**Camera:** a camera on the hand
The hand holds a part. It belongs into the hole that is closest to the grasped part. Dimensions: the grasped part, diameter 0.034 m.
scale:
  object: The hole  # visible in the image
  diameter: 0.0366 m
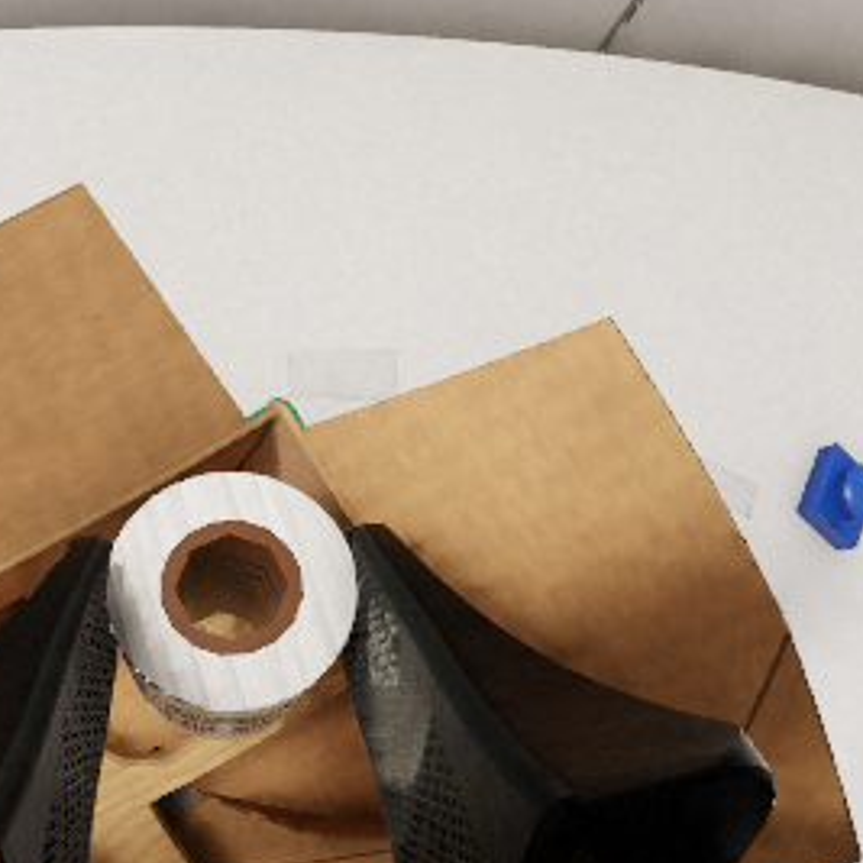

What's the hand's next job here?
Swing the part's tail end 4° right and 16° down in the image, pivoting on its leading end. Shift the part 15 mm left and 12 mm down in the image. Then push it straight in.
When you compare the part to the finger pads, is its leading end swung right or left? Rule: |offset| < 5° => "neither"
neither
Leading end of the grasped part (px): (222, 650)
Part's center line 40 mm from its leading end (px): (230, 597)
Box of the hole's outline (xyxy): [60, 606, 225, 763]
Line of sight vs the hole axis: 7°
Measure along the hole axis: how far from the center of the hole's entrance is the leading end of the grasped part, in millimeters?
Unclear from nearly end-on: roughly 29 to 50 mm. A look from the side would settle it.
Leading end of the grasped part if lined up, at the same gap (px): (142, 712)
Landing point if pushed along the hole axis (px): (206, 636)
